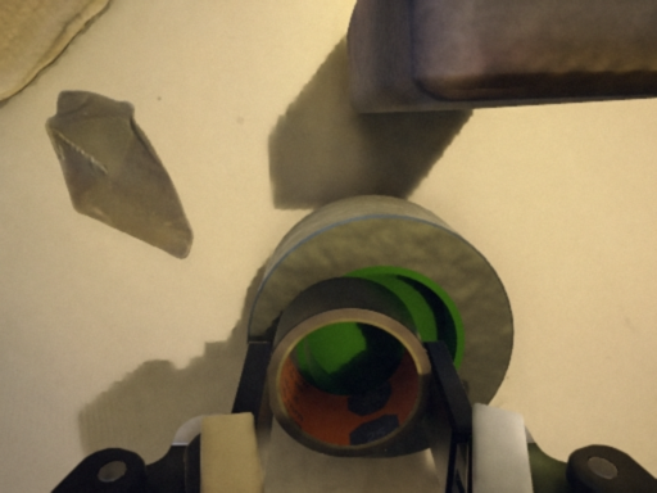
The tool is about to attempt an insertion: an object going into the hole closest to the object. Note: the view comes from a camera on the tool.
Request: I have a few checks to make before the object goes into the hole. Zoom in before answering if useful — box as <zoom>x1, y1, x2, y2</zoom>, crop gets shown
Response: <zoom>150, 80, 550, 480</zoom>
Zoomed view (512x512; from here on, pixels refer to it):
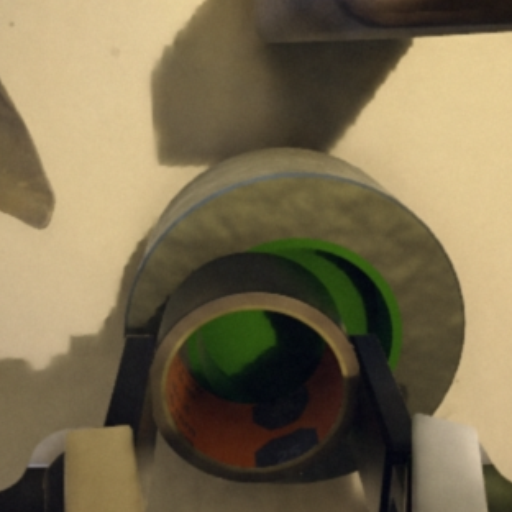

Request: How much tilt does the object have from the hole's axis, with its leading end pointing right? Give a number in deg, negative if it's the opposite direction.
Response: +1

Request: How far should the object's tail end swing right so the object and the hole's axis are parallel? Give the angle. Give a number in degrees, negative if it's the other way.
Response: +1

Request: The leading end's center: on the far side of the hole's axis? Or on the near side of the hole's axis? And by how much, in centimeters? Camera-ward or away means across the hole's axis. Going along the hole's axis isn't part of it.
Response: 0.5 cm to the near side
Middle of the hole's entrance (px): (295,340)
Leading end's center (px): (251,337)
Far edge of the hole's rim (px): (309,425)
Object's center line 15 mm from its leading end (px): (253,367)
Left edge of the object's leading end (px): (162,352)
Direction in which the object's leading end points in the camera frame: [0.00, -0.26, 0.96]
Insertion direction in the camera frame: [-0.01, -0.26, 0.96]
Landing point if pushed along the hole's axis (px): (250,331)
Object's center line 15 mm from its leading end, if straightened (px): (254,367)
